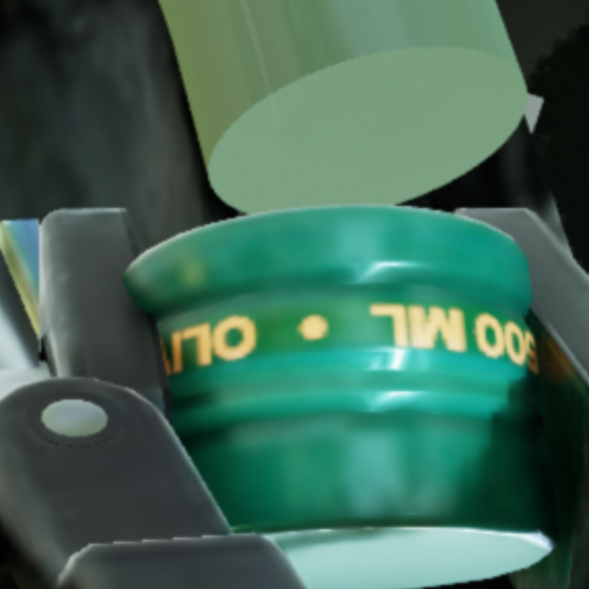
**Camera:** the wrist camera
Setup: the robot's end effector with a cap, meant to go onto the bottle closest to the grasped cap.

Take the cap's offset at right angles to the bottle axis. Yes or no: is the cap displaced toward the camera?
No
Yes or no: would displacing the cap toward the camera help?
Yes
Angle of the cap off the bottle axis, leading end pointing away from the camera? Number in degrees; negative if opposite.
-7
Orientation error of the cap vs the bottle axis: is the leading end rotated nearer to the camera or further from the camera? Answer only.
nearer
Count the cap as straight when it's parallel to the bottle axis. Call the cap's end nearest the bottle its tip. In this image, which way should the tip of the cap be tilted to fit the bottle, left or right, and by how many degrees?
Left, 11 degrees
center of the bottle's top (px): (366, 139)
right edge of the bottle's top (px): (529, 91)
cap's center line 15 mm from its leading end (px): (333, 456)
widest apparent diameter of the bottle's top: 332 px
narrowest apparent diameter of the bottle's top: 150 px
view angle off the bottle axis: 62 degrees
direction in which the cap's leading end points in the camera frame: [-0.01, -0.94, 0.33]
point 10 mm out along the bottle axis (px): (400, 249)
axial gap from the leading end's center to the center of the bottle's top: 9 mm
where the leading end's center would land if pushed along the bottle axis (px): (289, 169)
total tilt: 13 degrees
